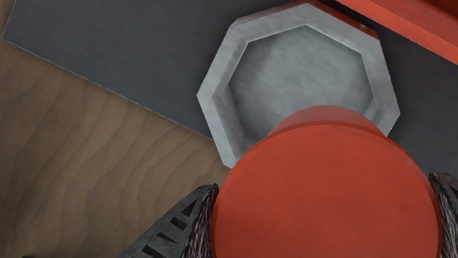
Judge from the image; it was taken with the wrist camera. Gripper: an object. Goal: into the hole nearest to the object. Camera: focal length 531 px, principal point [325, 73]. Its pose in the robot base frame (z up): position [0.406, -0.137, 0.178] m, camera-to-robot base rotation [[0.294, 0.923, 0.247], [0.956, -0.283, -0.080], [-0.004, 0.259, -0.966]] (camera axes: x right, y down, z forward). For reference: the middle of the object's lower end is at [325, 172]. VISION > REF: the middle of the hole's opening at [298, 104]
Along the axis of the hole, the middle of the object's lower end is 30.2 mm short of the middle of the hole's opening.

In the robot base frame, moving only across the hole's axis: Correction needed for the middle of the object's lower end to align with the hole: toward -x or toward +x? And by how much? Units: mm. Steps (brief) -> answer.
Move to the right ≈ -8.5 mm, along [0.37, 0.93, 0.00]
Move further from the camera ≈ -5.9 mm, along [0.93, -0.37, 0.00]
x: -8.5 × 0.37 + -5.9 × 0.93 = -8.6 mm
Answer: 8.6 mm -x
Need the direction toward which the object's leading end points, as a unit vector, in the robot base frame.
[0.09, -0.03, -0.99]
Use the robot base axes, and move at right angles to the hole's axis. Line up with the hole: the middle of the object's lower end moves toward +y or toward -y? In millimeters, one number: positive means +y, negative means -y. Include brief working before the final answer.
Move to the right ≈ -8.5 mm, along [0.37, 0.93, 0.00]
Move further from the camera ≈ -5.9 mm, along [0.93, -0.37, 0.00]
y: -8.5 × 0.93 + -5.9 × -0.37 = -5.7 mm
Answer: -5.7
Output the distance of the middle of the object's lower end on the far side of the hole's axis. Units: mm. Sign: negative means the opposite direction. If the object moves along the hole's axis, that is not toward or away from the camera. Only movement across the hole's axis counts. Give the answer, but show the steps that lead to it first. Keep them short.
Leading end at [325, 172], hole at [298, 104]
Gap along the axis ≈ 30.2 mm
Pushed straight in, it lands at [326, 126]
Its miss has a component of 19.4 px further from the camera
Scale that way ≈ 3.3 px/mm
Offset = 19.4 / 3.3 = 5.9 mm
Answer: 5.9
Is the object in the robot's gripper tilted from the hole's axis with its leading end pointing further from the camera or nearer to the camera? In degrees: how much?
6° further
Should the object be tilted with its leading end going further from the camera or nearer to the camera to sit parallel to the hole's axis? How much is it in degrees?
6° nearer
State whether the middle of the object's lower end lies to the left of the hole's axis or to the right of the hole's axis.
Right
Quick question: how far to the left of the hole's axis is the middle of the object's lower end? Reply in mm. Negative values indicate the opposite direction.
-8.5
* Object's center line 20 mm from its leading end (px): [326, 207]
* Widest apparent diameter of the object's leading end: 138 px
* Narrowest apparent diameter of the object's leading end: 132 px
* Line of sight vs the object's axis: 20°
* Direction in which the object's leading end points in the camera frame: [0.00, -0.16, 0.99]
